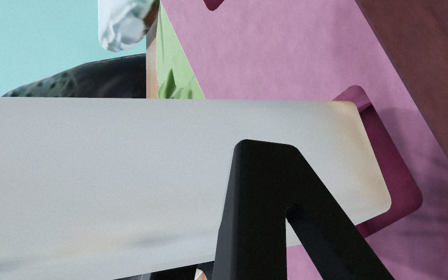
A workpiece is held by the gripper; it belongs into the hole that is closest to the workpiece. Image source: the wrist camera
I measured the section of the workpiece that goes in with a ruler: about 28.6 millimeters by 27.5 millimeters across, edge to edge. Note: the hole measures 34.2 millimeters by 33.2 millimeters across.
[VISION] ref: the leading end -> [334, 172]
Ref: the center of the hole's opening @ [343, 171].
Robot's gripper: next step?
Tilt the workpiece's rear end 5 degrees down in the image and 5 degrees toward the camera, pivoting on its leading end. Turn it 5 degrees counterclockwise, as seen from its rear end. Then push it straight in.
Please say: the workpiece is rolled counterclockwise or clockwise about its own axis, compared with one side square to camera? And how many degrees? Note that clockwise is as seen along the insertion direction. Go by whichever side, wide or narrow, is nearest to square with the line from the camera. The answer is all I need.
counterclockwise, 20 degrees
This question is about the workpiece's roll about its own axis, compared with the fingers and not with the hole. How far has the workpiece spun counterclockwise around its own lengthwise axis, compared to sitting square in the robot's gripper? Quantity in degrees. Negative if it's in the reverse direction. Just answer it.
-1
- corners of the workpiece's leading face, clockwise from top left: [283, 143], [353, 94], [396, 207], [317, 245]
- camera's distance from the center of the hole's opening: 15.8 cm
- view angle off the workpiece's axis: 44 degrees
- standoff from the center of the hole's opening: 4 mm
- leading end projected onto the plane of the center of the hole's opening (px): [344, 171]
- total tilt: 7 degrees
